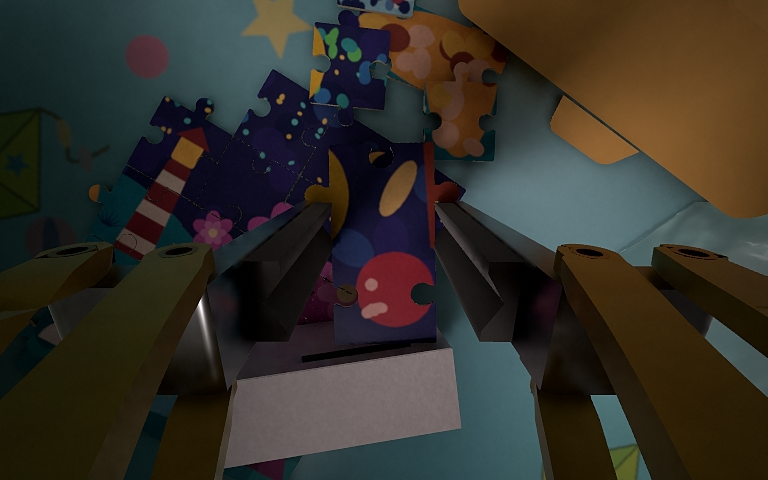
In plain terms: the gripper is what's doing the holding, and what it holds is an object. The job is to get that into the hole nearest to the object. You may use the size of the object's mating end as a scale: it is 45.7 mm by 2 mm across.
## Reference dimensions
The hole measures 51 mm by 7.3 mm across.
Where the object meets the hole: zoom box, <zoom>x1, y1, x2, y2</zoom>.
<zoom>200, 90, 550, 440</zoom>
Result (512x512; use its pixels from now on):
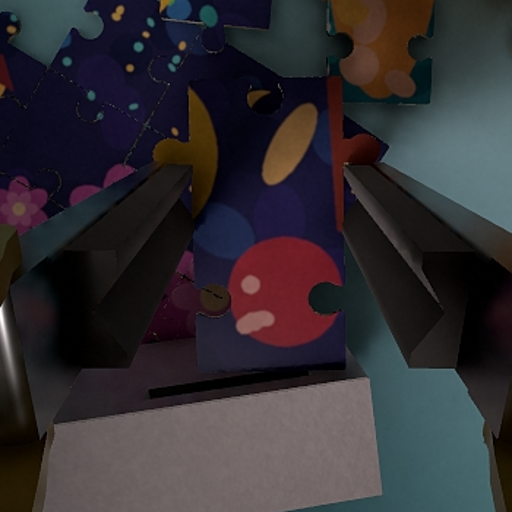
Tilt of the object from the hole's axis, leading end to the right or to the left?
left
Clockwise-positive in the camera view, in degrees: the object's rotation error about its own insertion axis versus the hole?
4°
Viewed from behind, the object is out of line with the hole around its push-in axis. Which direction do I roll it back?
Counterclockwise
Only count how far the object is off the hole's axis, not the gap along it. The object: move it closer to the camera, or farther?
Farther
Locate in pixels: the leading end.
(271, 370)
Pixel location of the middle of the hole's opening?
(228, 382)
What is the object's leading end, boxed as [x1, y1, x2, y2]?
[197, 367, 345, 373]
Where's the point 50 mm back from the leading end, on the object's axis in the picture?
(267, 208)
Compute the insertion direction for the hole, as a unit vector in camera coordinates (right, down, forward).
[0.12, 0.99, 0.06]
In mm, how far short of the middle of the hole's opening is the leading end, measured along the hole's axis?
2.3 mm
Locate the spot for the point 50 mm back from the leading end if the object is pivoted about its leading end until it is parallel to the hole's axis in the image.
(251, 209)
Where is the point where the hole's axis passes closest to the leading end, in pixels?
(227, 375)
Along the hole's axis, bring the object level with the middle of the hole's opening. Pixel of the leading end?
(272, 377)
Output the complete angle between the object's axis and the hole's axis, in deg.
6°
